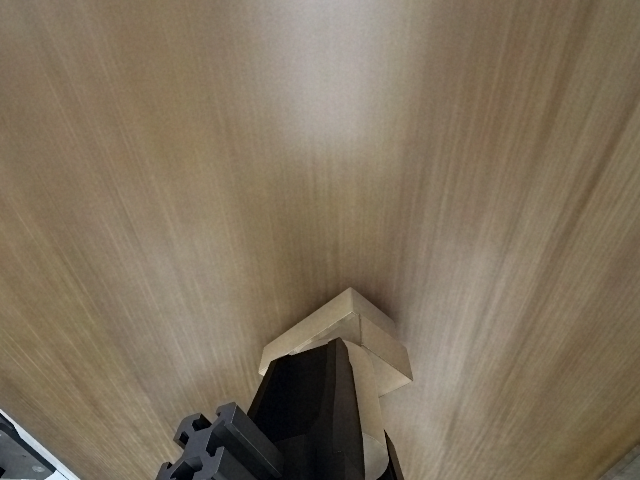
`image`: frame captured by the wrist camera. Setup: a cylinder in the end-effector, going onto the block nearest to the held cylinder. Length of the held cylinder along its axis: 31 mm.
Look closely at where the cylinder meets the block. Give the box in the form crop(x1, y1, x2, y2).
crop(150, 110, 520, 480)
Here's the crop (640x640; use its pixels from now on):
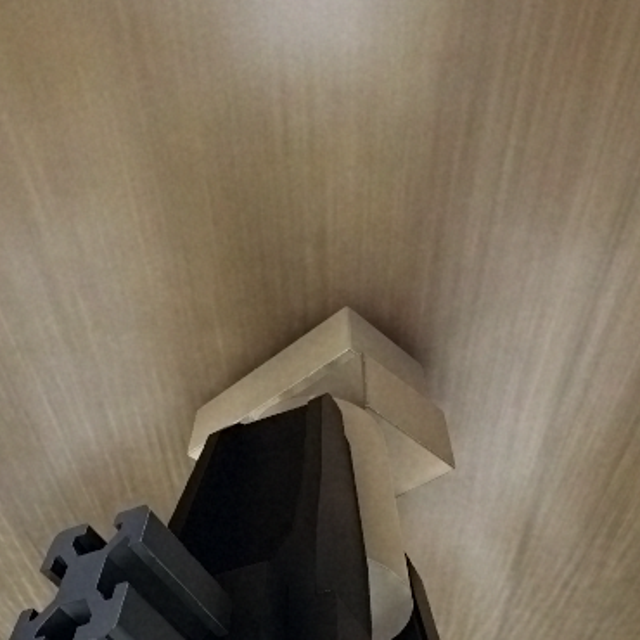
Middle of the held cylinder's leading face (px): (316, 446)
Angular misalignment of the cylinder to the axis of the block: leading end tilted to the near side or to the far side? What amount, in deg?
Far side, 7°
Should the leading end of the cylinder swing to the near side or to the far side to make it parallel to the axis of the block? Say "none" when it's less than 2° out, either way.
Near side
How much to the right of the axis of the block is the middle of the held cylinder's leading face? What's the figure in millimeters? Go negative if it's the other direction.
0.4
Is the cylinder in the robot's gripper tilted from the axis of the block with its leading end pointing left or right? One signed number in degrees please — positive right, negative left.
-1
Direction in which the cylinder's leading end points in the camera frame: [0.02, -0.45, 0.89]
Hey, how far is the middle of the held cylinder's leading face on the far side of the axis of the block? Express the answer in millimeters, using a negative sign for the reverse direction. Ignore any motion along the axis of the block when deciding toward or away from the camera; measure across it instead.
-21.9
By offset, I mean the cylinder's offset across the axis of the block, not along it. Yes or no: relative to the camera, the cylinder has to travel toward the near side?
No
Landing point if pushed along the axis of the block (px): (316, 434)
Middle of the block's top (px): (314, 492)
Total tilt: 7°
